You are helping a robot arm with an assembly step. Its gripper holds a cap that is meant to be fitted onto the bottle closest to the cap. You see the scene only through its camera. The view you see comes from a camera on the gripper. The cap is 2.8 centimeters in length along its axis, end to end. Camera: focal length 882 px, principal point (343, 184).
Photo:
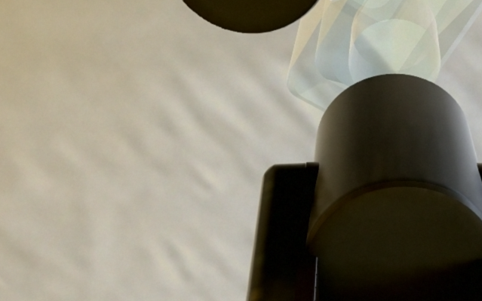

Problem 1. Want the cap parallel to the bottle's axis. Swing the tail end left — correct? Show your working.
Leading end at (393, 146)
20 mm back along its center line: (399, 231)
If it were straight, that would be at (393, 238)
The difference has a component of 5.3 px right
At about 9.61 px/mm, that's 5.3 / 9.61 = 0.6 mm
Its tail end leans asin(0.6 / 20) = 2° that way, so its leading end points left
Final answer: yes
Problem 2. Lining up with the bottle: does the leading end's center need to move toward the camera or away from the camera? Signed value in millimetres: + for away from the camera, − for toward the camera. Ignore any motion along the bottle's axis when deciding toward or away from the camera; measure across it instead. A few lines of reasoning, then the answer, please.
Leading end at (393, 146), bottle at (394, 62)
Gap along the axis ≈ 14.8 mm
Pushed straight on, it lands at (392, 94)
Its miss has a component of 32.0 px away from the camera
Scale that way ≈ 6.71 px/mm
Offset = 32.0 / 6.71 = 4.8 mm
Final answer: -4.8
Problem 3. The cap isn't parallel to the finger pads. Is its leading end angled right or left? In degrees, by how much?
0°
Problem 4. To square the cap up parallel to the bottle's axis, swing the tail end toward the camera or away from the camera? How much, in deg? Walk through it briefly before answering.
Leading end at (393, 146)
20 mm back along its center line: (399, 231)
If it were straight, that would be at (393, 238)
The difference has a component of 6.9 px toward the camera
At about 7.92 px/mm, that's 6.9 / 7.92 = 0.9 mm
Its tail end leans asin(0.9 / 20) = 3° that way, so its leading end points away from the camera
Final answer: away, 3°
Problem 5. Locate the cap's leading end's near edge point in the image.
(392, 73)
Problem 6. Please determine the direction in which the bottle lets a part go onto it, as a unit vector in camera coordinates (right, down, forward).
[0.04, -0.52, 0.85]
